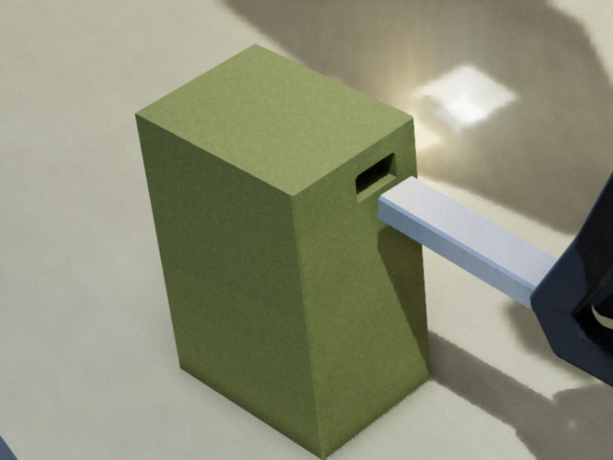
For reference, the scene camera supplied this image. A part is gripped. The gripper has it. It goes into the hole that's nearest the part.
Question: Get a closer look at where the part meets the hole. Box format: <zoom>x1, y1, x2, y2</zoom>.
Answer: <zoom>333, 60, 613, 340</zoom>
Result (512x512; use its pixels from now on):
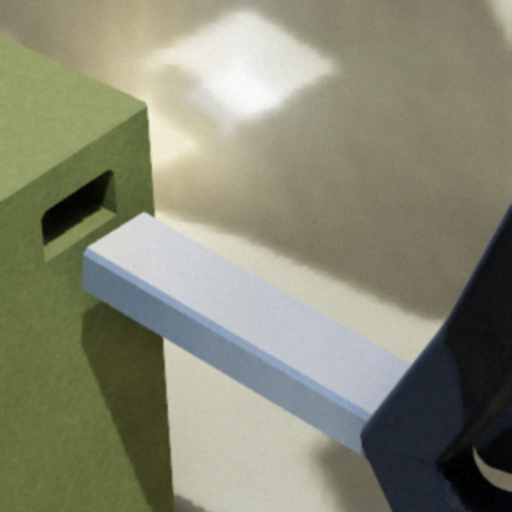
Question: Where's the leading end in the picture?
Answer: [114, 249]
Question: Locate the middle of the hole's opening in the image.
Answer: [79, 214]
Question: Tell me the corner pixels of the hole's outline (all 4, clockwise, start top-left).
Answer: [40, 214], [113, 166], [117, 214], [45, 262]
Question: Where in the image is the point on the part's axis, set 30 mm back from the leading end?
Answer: [302, 358]
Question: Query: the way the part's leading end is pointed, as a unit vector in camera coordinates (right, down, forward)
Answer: [-0.71, -0.44, 0.55]
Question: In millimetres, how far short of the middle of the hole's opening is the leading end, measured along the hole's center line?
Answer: 5.6 mm
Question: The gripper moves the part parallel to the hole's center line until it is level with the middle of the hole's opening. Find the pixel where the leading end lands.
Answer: [81, 232]
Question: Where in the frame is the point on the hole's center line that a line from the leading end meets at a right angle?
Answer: [112, 230]
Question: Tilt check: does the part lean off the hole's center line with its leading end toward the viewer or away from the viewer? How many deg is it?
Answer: toward, 3.6°
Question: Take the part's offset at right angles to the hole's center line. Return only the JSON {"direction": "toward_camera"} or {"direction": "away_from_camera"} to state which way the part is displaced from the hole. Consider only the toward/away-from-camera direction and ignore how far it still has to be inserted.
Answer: {"direction": "away_from_camera"}
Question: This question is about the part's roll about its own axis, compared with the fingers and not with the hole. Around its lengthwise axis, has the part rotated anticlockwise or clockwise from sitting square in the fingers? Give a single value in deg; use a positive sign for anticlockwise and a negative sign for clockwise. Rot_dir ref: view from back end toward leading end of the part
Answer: -1.6
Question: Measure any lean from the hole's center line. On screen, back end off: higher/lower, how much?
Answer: Lower, 3.1°
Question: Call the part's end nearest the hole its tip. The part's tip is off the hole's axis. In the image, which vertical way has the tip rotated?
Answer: Up
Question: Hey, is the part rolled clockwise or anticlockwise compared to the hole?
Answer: clockwise
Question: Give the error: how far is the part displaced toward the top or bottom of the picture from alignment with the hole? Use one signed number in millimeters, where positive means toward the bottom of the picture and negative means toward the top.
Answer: +1.8 mm
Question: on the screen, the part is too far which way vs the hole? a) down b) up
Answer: a
